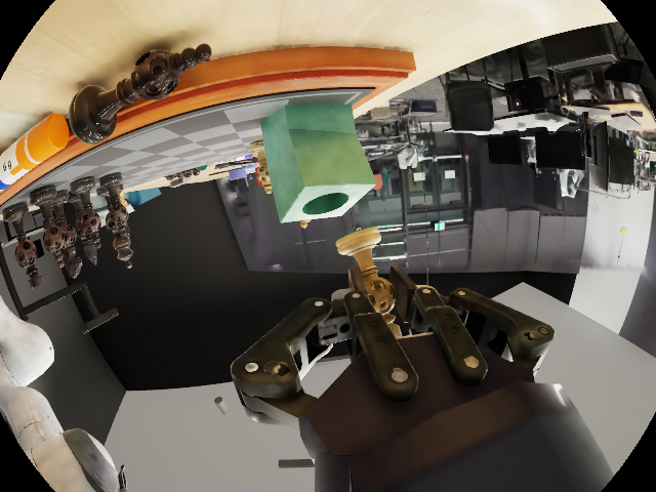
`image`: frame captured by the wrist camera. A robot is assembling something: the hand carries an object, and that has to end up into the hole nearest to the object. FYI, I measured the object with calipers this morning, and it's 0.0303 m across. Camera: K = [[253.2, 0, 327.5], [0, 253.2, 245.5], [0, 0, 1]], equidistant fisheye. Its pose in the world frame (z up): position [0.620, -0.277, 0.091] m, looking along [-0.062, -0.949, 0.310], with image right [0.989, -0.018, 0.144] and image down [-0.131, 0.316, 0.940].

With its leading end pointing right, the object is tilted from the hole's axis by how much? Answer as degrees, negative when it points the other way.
-1
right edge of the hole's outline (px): (349, 196)
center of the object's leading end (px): (356, 233)
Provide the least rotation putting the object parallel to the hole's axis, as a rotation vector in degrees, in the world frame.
[-3, 0, 1]
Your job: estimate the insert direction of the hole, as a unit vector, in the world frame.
[-0.17, -0.49, -0.85]
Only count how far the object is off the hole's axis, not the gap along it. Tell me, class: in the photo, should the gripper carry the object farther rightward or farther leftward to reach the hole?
It should carry it farther leftward.
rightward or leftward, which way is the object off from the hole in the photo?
rightward
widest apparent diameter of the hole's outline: 48 px
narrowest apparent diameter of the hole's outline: 18 px
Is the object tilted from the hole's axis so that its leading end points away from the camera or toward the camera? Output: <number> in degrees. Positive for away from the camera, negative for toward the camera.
-3
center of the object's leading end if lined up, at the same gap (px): (337, 240)
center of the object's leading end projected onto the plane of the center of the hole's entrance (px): (344, 198)
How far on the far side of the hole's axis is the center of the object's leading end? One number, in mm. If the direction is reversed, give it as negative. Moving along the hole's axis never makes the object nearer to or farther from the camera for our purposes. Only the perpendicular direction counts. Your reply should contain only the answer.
-0.9
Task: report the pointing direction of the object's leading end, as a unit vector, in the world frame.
[-0.18, -0.44, -0.88]
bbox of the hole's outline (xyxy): [302, 192, 348, 214]
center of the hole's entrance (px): (325, 204)
